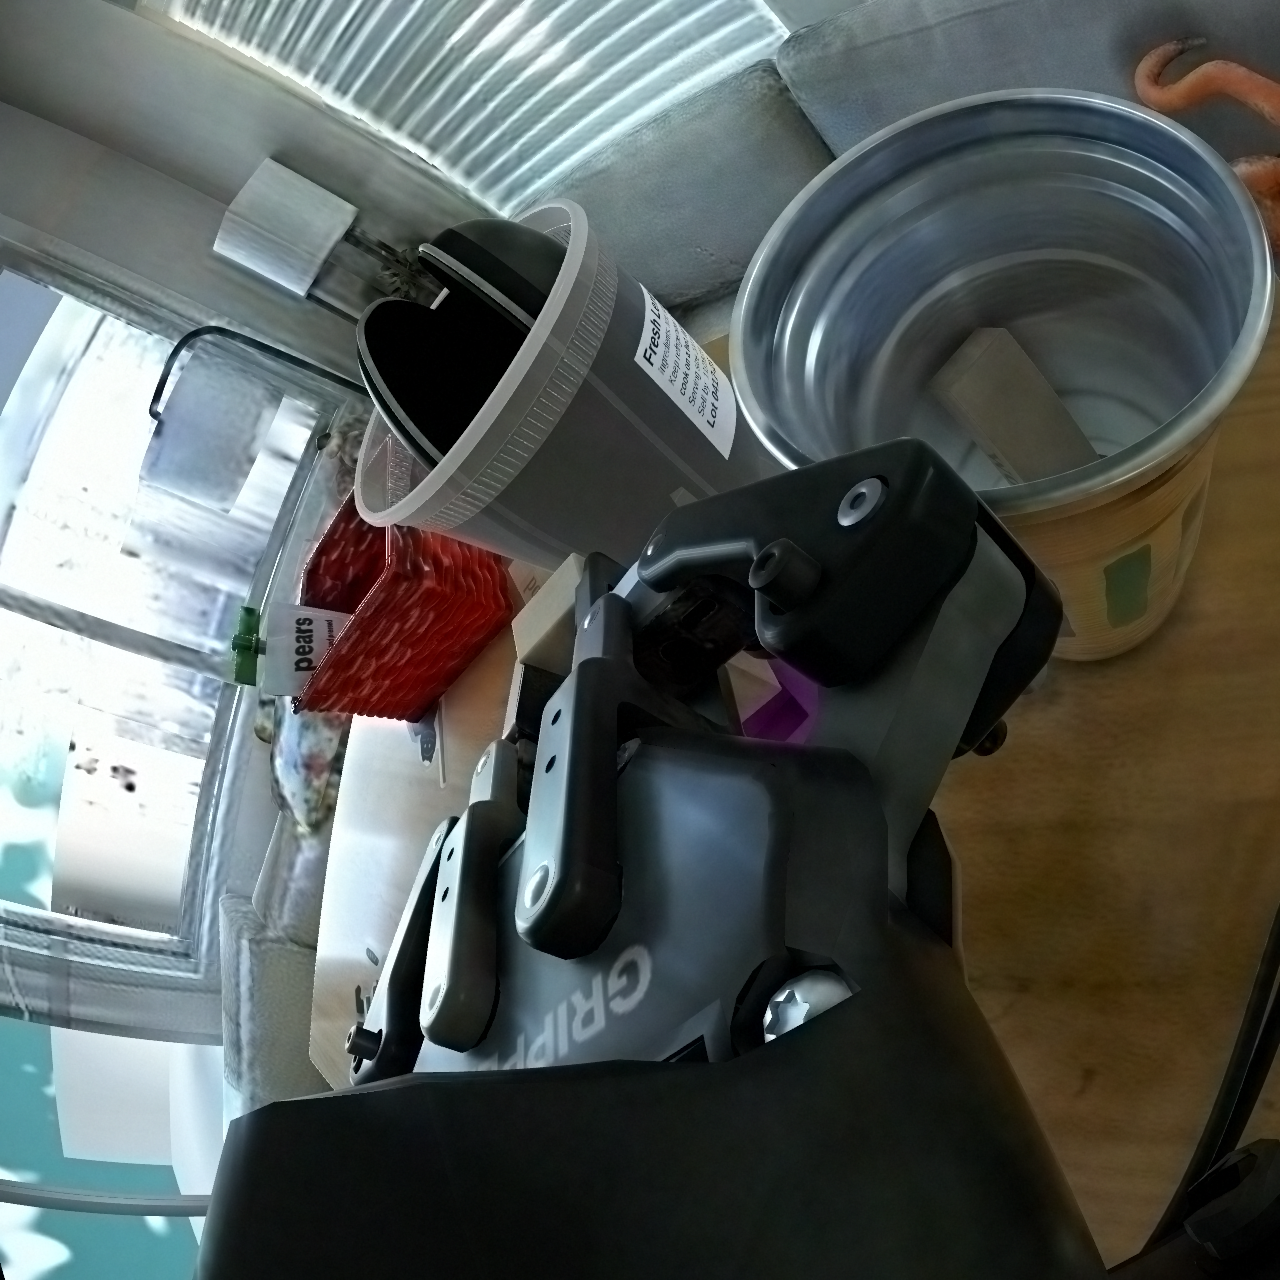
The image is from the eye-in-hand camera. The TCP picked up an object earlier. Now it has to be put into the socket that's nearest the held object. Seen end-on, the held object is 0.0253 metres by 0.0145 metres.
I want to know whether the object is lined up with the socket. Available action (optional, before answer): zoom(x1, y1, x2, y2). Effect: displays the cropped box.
zoom(550, 590, 920, 960)
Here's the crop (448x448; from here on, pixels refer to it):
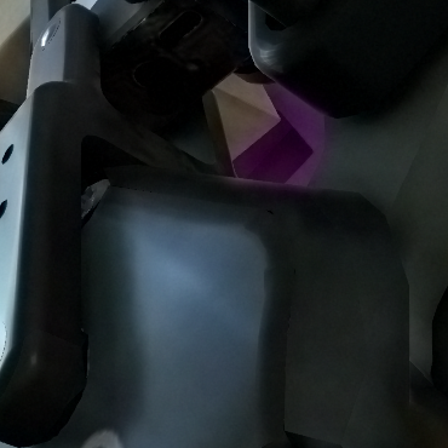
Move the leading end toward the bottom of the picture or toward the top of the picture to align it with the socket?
Down
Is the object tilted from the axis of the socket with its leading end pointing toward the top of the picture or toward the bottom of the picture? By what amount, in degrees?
2 degrees down
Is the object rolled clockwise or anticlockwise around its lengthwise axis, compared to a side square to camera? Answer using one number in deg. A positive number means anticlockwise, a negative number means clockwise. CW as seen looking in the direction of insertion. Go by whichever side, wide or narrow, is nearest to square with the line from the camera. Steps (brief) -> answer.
Across its leading end, its midline runs from [198, 159] to [270, 98]
Square to the camera, that would run from [213, 175] to [254, 84]
So it's rolled about 33° clockwise
Answer: -33
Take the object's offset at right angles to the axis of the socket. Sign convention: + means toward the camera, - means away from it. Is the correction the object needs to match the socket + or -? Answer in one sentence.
The correction is +.
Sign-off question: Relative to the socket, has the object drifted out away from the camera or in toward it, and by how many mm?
Out away from the camera, 6.8 mm
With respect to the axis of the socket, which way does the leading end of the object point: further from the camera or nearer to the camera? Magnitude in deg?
4 degrees nearer
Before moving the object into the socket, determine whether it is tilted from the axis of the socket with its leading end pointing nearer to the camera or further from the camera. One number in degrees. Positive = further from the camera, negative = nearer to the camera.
-4
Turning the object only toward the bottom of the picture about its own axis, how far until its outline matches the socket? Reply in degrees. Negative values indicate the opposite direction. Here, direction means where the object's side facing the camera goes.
-10
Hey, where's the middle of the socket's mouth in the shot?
[259, 168]
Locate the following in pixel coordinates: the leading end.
[234, 129]
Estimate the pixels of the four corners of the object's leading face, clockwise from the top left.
[189, 137], [259, 77], [282, 120], [208, 181]
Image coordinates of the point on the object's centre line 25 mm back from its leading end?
[169, 100]
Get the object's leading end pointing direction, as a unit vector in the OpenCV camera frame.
[0.71, 0.33, 0.63]
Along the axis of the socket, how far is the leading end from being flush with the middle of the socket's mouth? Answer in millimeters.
6.9 mm
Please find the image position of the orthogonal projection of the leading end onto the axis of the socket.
[244, 163]
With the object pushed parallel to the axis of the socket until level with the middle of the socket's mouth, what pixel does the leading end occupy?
[248, 135]
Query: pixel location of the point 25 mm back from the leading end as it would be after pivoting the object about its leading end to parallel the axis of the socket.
[173, 105]
